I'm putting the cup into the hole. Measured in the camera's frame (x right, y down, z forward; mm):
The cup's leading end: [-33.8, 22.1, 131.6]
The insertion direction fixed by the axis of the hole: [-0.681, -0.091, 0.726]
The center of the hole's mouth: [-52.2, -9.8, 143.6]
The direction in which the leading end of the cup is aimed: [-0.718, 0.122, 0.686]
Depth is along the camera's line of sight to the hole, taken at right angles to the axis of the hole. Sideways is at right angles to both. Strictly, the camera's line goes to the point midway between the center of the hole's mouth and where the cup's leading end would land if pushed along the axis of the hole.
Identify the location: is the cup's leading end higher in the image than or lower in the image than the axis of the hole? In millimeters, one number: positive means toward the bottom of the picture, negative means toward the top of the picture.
27.3

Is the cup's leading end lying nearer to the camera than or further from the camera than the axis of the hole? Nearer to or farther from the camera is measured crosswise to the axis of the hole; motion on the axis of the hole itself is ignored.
further

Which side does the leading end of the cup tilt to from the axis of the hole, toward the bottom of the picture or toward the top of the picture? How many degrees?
down, 12.6°
